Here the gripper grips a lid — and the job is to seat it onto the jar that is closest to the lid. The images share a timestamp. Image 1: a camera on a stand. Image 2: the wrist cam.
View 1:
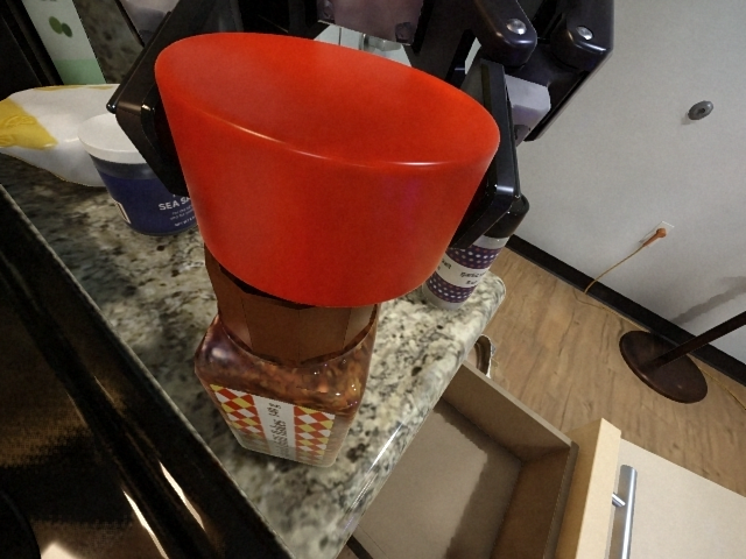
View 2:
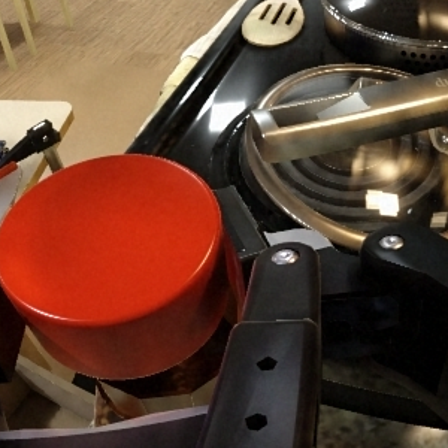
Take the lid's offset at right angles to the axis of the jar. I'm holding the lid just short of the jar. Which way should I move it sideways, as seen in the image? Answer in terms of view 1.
Left.
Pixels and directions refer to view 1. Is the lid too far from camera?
No
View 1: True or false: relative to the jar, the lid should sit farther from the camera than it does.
True
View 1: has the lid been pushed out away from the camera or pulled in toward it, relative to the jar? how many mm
pulled in toward the camera, 5.5 mm
